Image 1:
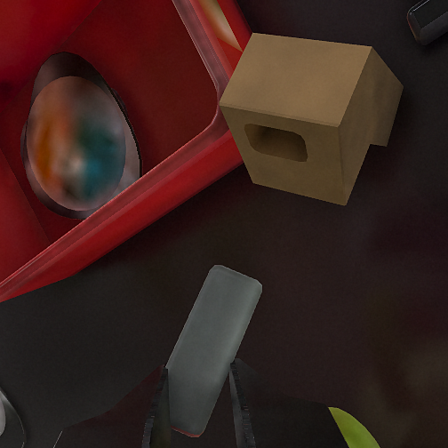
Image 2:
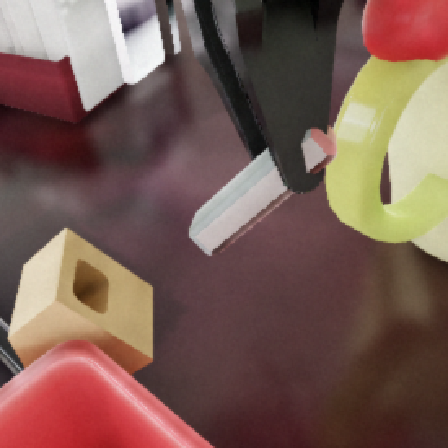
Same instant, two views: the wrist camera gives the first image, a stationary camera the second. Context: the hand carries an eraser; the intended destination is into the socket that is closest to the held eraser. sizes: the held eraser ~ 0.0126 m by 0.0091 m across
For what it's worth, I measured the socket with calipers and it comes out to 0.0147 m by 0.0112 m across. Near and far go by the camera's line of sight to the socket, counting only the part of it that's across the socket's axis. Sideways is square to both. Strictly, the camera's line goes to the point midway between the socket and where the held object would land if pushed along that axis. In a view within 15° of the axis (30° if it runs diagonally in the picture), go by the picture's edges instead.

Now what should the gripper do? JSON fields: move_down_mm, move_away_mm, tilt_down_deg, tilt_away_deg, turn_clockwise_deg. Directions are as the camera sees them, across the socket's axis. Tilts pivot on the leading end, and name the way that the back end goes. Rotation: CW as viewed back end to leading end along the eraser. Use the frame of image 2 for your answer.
{"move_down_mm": -6.7, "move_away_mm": -5.5, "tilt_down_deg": 4, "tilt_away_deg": 1, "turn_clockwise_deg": -19}
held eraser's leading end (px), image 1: (238,275)
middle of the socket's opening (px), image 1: (276,143)
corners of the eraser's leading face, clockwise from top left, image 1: (214,259), (265,281), (260,291), (213,271)
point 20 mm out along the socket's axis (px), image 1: (242,220)
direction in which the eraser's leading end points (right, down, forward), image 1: [0.38, -0.88, 0.28]
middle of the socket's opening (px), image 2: (91,286)
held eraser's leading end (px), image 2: (201,237)
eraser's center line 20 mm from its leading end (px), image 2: (266,181)
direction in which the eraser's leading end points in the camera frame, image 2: [-0.62, 0.54, 0.57]
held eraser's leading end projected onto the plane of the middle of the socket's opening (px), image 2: (116,299)
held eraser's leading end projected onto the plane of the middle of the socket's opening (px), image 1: (286,165)
